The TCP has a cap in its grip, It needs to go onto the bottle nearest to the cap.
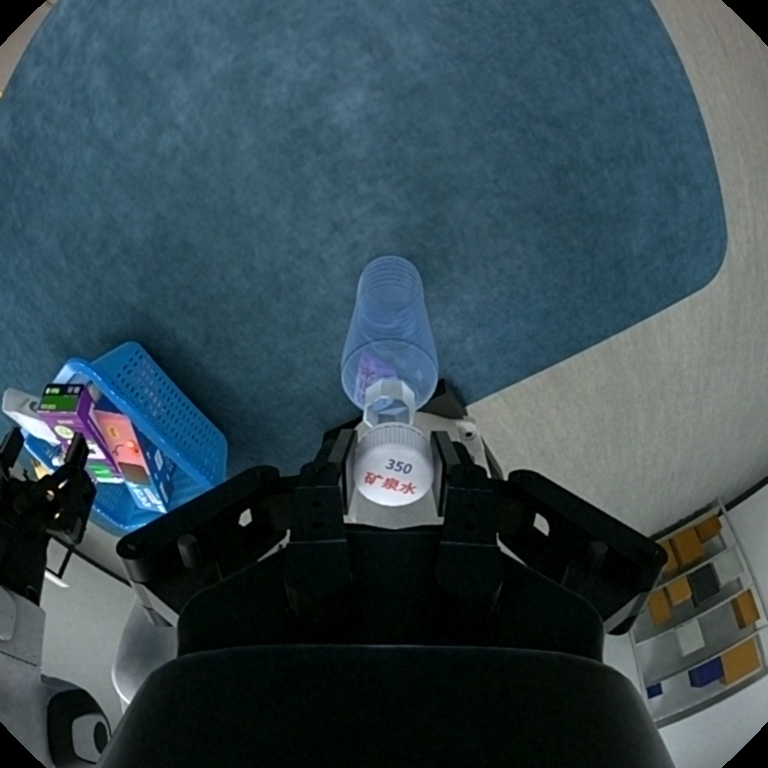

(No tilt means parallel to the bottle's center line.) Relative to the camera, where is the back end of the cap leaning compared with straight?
Toward the camera

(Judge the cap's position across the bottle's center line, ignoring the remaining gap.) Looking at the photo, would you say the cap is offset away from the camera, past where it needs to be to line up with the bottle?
No

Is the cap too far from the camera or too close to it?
Too close to the camera, by 5.2 mm.

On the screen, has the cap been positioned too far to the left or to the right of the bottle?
It has been positioned too far to the right.

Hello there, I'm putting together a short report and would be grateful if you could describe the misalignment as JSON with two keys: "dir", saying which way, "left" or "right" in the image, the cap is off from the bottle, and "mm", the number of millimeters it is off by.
{"dir": "right", "mm": 2.4}

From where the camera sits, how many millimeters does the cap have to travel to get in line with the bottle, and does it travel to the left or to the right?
2.4 mm, to the left
